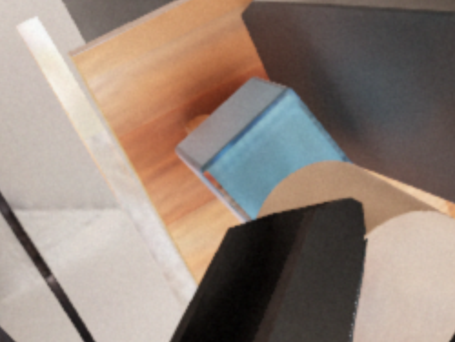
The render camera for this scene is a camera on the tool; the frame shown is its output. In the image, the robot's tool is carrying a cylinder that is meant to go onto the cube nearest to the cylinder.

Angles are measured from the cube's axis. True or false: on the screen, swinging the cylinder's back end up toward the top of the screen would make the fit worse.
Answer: False
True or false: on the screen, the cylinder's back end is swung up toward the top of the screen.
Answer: False
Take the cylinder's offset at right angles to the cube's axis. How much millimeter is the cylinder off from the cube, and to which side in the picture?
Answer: 9 mm to the left
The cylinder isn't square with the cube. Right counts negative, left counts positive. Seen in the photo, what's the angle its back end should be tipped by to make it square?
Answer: 4°
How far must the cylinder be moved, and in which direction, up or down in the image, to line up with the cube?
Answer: 1 mm up
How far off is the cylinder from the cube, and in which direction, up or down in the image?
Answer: 1 mm down
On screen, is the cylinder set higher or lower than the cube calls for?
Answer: lower
